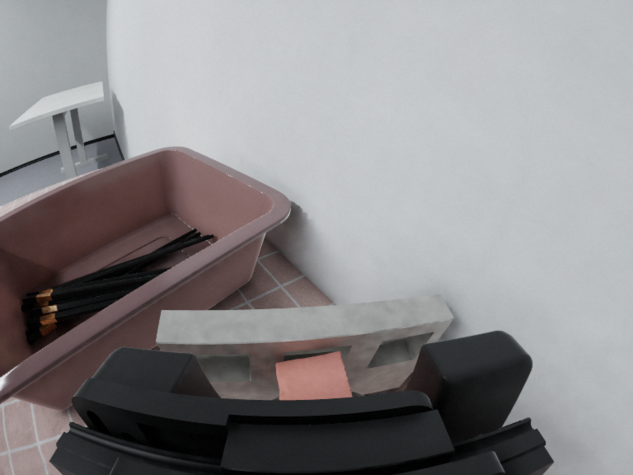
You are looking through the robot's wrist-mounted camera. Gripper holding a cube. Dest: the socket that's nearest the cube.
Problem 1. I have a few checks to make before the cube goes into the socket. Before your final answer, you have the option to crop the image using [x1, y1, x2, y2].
[240, 310, 370, 440]
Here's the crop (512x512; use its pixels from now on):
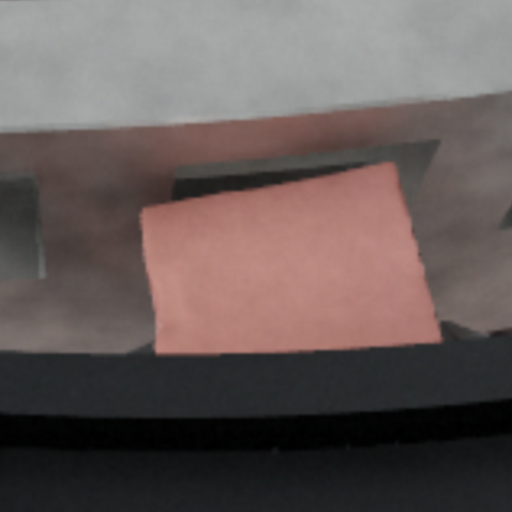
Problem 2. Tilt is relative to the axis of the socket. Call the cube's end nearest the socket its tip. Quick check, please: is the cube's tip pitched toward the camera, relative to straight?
No
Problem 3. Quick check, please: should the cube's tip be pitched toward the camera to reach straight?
Yes
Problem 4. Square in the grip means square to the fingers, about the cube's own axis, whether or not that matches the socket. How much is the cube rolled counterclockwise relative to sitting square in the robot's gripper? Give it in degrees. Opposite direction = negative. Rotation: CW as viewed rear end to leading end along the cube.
3
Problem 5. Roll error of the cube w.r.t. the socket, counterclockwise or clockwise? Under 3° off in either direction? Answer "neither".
Counterclockwise
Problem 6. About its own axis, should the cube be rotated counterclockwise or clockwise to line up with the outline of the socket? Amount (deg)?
13° clockwise
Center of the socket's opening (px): (295, 211)
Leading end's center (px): (278, 235)
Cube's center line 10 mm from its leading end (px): (290, 297)
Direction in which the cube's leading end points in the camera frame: [-0.17, -0.58, 0.80]
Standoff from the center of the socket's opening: 3 mm
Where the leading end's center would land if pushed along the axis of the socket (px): (274, 215)
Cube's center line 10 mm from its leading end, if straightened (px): (291, 298)
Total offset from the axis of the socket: 3 mm
